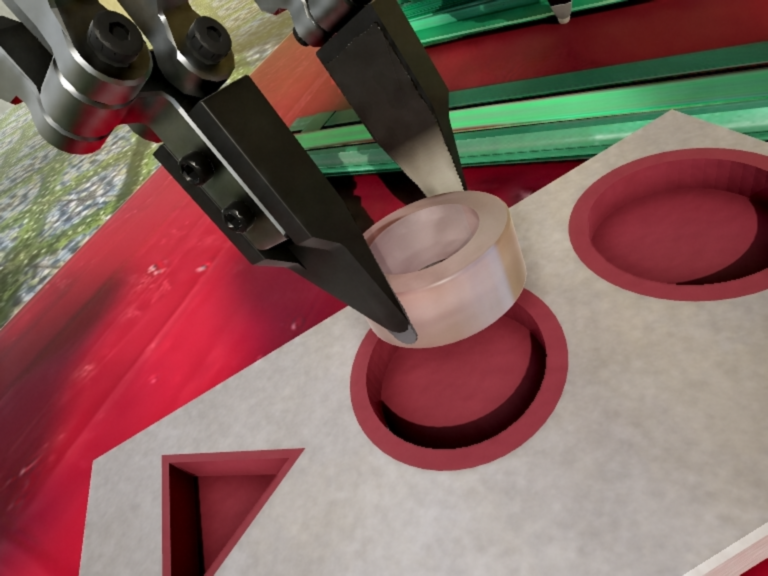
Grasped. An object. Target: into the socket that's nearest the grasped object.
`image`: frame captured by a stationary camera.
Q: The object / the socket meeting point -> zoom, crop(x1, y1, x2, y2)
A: crop(290, 130, 730, 570)
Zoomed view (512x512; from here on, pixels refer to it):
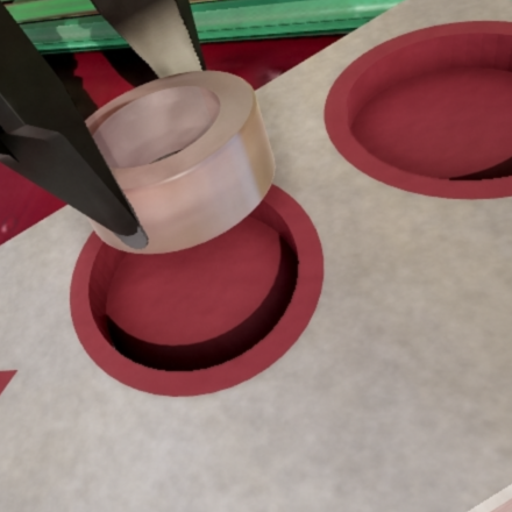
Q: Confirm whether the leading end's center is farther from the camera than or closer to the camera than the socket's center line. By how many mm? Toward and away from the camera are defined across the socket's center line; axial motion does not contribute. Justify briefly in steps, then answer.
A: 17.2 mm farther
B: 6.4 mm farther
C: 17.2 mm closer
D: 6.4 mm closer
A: Leading end at (178, 185), socket at (186, 267)
Gap along the axis ≈ 4.7 mm
Pushed straight in, it lands at (184, 198)
Its miss has a component of 62.4 px farther from the camera
Scale that way ≈ 3.62 px/mm
Offset = 62.4 / 3.62 = 17.2 mm
Answer: A
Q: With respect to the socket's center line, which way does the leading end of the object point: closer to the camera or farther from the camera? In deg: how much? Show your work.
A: Leading end at (178, 185)
10 mm back along its center line: (163, 149)
If it were straight, that would be at (164, 155)
The difference has a component of 6.1 px farther from the camera
At about 3.2 px/mm, that's 6.1 / 3.2 = 1.9 mm
Its tail end leans asin(1.9 / 10) = 11° that way, so its leading end points closer to the camera
Answer: 11° closer
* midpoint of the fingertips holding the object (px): (177, 172)
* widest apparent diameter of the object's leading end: 193 px
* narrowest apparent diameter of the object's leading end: 111 px
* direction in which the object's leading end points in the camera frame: [0.39, 0.76, 0.52]
